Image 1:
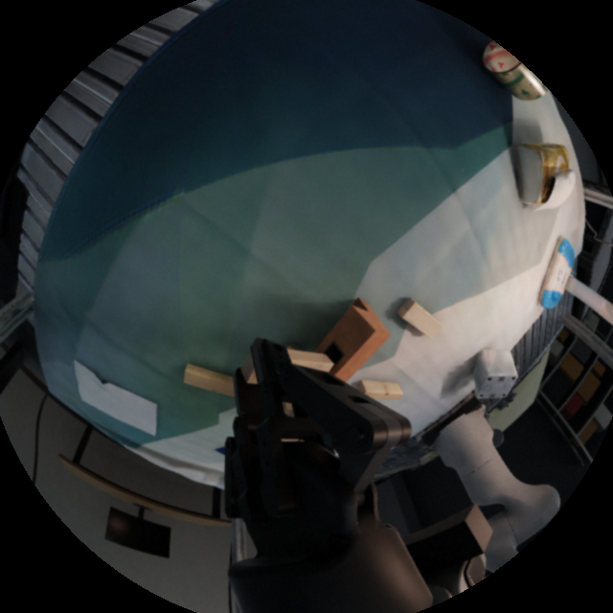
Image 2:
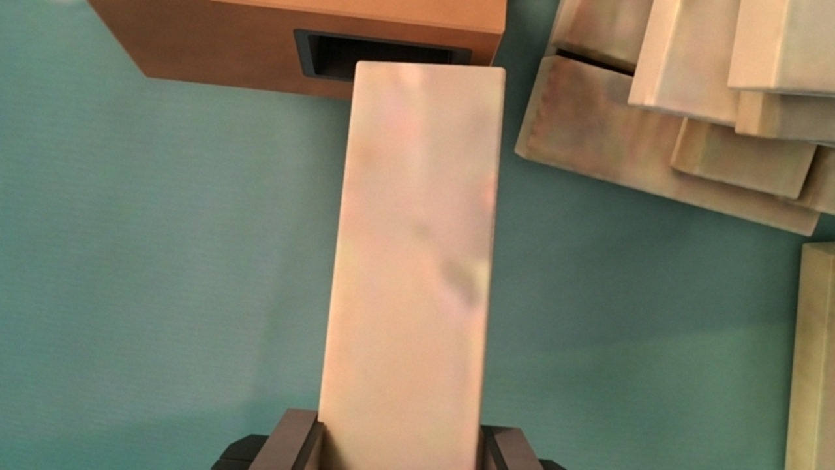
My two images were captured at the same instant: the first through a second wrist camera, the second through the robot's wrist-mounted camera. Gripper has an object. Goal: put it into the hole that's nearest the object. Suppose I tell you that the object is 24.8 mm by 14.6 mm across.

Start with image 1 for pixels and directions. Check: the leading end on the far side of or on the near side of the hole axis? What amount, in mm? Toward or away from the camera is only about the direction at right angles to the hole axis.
Far side, 3.8 mm

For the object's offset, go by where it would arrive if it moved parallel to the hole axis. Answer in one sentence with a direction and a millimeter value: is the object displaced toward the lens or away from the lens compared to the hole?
It is displaced 3.8 mm away from the lens.

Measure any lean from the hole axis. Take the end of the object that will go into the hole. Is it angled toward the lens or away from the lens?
Toward the lens

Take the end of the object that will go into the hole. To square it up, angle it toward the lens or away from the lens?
Away from the lens

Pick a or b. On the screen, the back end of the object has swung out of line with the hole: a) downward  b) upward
b

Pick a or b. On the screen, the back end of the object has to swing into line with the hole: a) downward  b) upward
a

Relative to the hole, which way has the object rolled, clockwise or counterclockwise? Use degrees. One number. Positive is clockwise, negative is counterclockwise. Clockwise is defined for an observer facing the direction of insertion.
-9
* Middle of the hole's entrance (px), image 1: (329, 358)
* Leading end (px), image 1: (322, 369)
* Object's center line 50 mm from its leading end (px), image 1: (278, 366)
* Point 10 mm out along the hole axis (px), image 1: (322, 358)
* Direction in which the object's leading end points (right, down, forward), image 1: [0.71, 0.23, 0.66]
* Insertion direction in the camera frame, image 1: [0.68, 0.20, 0.70]
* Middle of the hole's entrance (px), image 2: (382, 63)
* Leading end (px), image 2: (433, 79)
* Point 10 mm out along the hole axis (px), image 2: (377, 115)
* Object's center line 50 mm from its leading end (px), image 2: (407, 370)
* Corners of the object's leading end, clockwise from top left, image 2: (355, 58), (506, 65), (503, 98), (370, 91)
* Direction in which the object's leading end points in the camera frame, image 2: [0.09, -0.98, 0.15]
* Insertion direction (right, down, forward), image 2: [0.09, -0.97, 0.21]
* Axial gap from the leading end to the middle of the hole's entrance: 4.2 mm
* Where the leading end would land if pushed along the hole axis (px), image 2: (435, 57)
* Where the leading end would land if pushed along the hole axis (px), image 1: (325, 369)

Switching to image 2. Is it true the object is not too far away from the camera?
Yes

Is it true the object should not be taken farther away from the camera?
No
